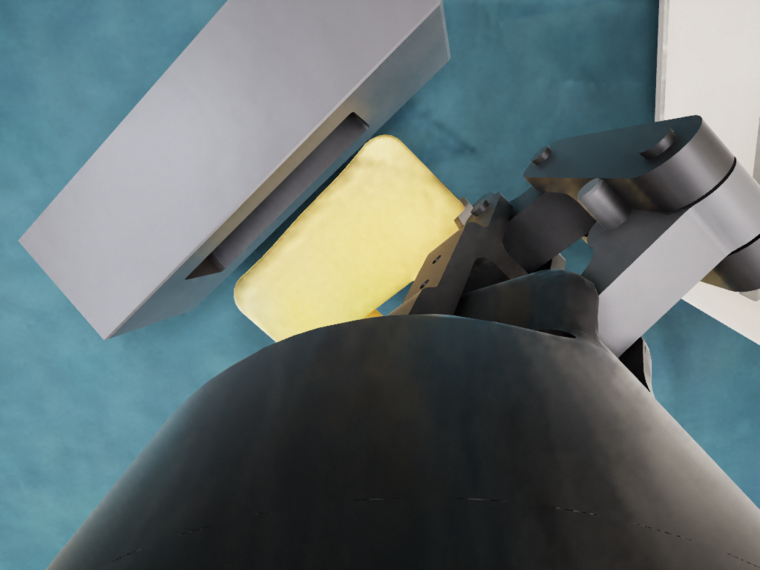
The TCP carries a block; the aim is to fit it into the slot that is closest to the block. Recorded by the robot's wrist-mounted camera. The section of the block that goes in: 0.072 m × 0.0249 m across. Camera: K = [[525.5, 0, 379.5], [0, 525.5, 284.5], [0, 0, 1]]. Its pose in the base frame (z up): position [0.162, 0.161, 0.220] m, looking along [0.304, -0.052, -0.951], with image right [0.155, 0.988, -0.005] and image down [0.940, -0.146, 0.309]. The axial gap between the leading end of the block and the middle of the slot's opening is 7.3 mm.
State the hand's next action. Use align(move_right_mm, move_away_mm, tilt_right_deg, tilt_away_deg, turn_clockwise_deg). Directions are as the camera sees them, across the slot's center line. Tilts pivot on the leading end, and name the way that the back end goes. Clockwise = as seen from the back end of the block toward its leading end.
align(-4.3, 0.3, -6, -11, 1)
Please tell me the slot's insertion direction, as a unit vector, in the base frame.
[-0.80, -0.54, -0.25]
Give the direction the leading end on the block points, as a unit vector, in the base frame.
[-0.79, -0.61, -0.04]
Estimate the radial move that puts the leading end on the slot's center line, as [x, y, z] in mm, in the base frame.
[2.3, -3.6, 0.7]
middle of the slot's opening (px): (279, 201)
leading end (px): (304, 209)
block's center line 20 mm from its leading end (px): (350, 251)
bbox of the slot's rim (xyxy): [183, 110, 370, 280]
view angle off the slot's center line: 75.2°
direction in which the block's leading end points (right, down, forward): [-0.72, -0.67, -0.17]
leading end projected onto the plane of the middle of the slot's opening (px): (289, 192)
